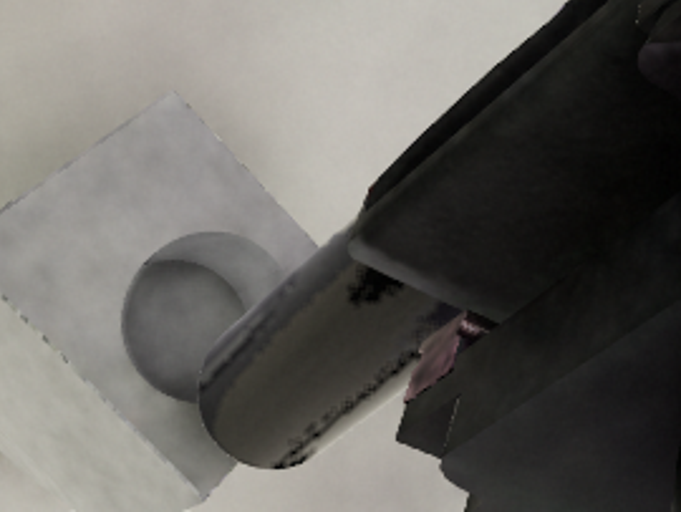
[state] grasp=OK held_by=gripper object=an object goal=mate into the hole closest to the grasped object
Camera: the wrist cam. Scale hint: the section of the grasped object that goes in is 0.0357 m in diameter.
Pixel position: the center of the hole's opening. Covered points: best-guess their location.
[212, 314]

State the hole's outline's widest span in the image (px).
177

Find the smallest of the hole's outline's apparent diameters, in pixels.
167

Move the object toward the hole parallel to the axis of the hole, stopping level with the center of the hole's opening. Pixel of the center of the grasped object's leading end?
[263, 396]

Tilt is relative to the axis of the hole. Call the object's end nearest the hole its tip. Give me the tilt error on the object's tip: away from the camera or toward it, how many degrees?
Toward the camera, 2°

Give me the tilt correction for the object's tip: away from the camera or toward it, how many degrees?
Away from the camera, 2°

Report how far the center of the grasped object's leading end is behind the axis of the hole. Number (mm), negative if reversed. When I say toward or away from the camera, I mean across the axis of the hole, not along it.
3

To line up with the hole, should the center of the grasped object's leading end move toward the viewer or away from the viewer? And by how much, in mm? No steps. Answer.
3 mm toward

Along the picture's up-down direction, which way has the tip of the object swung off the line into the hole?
Downward

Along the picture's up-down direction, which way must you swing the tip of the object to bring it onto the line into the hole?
Upward

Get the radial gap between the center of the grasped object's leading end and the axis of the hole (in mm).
23
